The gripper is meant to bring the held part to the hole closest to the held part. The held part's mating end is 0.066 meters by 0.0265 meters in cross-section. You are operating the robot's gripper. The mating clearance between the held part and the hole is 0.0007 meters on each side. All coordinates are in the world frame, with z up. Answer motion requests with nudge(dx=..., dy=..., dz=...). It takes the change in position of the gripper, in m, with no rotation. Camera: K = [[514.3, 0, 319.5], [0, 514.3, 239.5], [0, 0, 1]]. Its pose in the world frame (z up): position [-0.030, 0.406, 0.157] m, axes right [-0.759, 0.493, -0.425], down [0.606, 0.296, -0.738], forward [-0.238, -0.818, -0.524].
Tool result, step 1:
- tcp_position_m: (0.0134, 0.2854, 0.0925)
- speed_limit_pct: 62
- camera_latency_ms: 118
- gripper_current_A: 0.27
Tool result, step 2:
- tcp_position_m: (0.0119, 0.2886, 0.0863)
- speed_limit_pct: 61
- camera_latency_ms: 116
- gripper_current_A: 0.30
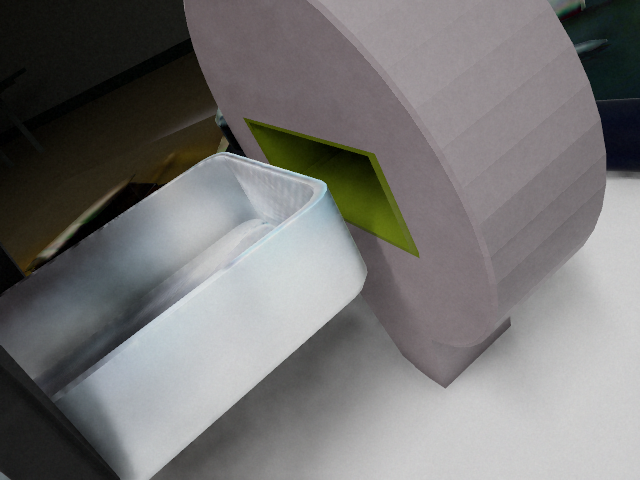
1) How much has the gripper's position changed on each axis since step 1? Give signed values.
(-0.0015, 0.0032, -0.0062)
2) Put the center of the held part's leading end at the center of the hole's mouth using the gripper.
nudge(dx=-0.0119, dy=-0.0020, dz=0.0000)
